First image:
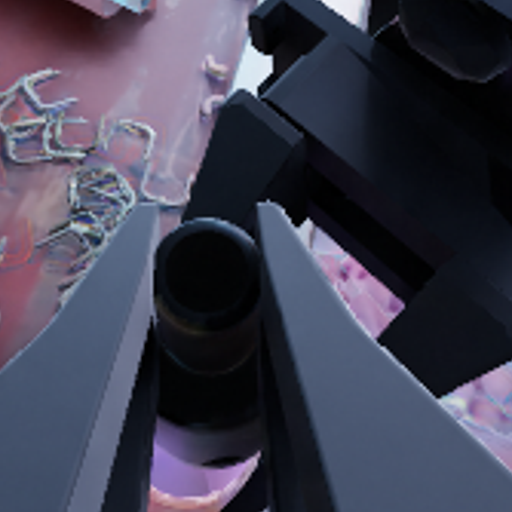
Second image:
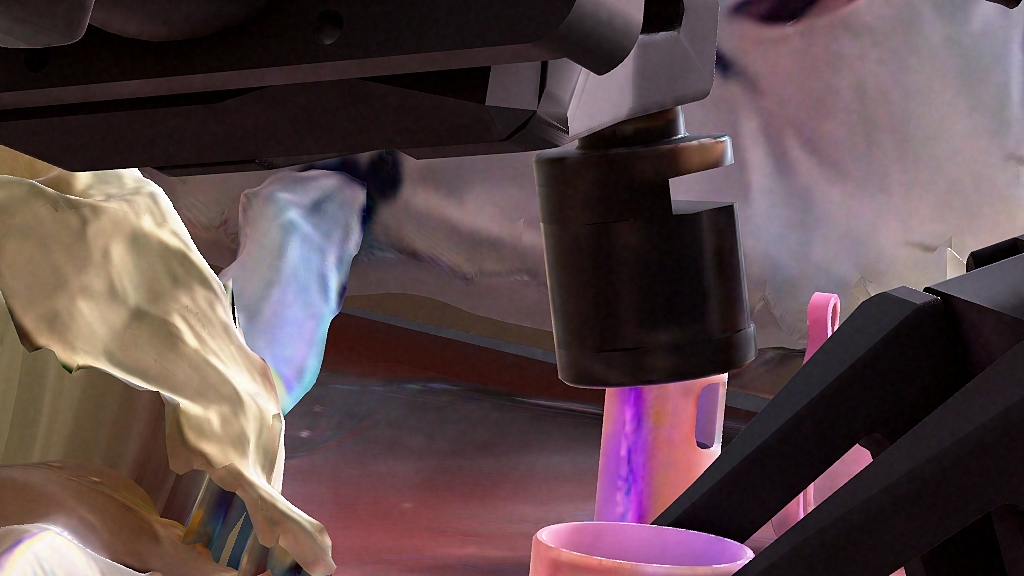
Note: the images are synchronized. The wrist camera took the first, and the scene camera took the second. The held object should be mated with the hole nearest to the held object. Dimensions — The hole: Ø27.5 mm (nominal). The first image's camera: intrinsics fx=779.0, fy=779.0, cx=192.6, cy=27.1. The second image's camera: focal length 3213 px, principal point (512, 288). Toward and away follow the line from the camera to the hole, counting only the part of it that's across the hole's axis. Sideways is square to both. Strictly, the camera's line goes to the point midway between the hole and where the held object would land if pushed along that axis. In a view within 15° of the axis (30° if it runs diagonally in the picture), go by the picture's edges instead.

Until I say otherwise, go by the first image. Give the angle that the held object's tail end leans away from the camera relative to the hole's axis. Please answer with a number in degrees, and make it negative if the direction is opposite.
-10
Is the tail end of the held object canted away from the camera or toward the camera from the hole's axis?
toward
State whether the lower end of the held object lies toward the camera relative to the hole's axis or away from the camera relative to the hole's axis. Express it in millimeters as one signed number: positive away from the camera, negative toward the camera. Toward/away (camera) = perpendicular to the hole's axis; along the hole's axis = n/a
-1.5
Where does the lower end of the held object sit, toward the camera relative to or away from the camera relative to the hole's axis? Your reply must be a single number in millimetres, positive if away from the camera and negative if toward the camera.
-1.5
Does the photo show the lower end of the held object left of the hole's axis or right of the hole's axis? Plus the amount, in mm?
right, 1.4 mm
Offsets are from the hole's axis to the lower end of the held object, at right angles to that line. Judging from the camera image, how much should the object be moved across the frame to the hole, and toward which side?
1.4 mm toward the left
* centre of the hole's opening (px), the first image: (187, 418)
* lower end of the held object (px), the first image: (211, 383)
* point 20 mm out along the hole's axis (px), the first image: (203, 380)
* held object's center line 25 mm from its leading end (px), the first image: (209, 339)
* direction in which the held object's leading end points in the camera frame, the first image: [0.03, 0.62, 0.78]
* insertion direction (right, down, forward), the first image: [-0.14, 0.70, 0.70]
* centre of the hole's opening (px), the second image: (644, 544)
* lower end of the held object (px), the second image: (658, 371)
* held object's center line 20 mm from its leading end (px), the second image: (641, 225)
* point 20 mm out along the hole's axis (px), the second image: (658, 400)
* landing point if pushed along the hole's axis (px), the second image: (642, 546)
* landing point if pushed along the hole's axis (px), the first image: (191, 429)
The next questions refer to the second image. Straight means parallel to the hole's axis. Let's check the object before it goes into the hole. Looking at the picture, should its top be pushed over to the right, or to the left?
Right
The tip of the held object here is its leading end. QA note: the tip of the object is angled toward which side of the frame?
Right
